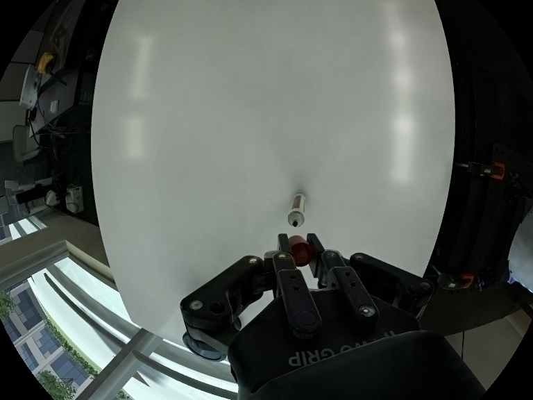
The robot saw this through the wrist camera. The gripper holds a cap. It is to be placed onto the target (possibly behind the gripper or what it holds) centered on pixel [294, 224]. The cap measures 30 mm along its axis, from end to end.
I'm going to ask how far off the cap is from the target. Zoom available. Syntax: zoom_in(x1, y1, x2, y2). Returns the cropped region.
zoom_in(240, 190, 340, 290)
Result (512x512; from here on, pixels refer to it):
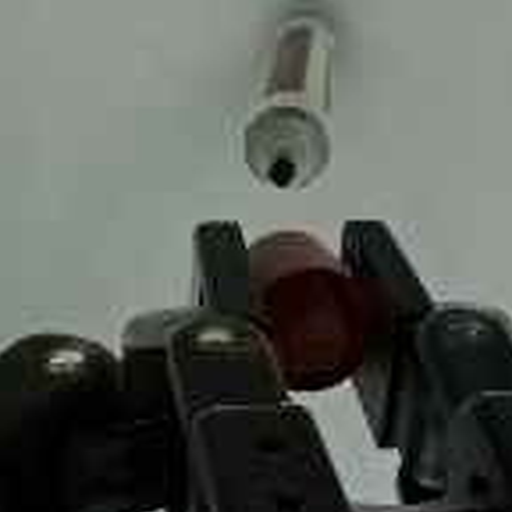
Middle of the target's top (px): [280, 177]
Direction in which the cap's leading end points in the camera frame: [-0.01, -0.07, 1.00]
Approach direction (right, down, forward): [0.20, -0.23, 0.95]
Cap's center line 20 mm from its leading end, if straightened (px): [276, 338]
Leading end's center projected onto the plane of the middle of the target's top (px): [292, 231]
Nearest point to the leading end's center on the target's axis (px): [272, 222]
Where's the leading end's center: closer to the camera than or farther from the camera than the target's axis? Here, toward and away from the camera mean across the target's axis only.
Farther
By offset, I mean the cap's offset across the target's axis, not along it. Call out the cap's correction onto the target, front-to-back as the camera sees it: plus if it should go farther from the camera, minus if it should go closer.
-10.4 mm
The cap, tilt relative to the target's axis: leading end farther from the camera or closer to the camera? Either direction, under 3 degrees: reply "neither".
Farther
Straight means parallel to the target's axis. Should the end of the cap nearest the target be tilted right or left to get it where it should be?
right
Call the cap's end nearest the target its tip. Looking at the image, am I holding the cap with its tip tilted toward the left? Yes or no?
Yes
